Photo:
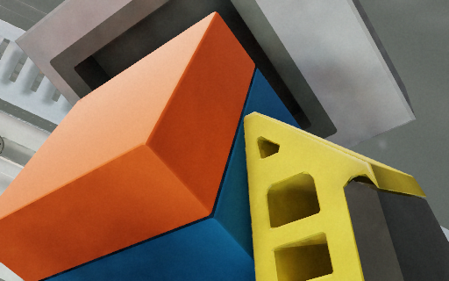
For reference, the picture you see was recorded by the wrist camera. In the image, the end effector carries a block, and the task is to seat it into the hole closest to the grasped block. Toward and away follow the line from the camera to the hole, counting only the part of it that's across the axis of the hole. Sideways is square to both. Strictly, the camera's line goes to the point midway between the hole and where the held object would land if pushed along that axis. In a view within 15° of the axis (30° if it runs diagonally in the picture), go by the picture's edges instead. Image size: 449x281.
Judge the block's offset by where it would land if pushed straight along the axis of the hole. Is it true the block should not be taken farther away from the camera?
Yes
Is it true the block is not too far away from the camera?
No
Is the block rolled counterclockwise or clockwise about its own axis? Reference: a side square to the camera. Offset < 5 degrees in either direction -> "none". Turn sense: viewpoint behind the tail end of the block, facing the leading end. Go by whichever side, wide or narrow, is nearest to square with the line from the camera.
Clockwise
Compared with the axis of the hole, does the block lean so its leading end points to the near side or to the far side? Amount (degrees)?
Near side, 4.6 degrees
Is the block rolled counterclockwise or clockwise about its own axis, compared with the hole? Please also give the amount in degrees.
Counterclockwise, 0.8 degrees
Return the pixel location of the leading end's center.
(199, 129)
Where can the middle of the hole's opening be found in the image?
(191, 96)
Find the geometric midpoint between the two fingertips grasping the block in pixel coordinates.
(172, 156)
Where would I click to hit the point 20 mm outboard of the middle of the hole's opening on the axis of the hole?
(175, 128)
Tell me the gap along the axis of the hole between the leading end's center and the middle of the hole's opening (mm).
12.0 mm
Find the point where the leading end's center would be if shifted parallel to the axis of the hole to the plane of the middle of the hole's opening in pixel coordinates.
(207, 110)
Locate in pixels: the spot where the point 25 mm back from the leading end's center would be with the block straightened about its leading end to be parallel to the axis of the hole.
(179, 179)
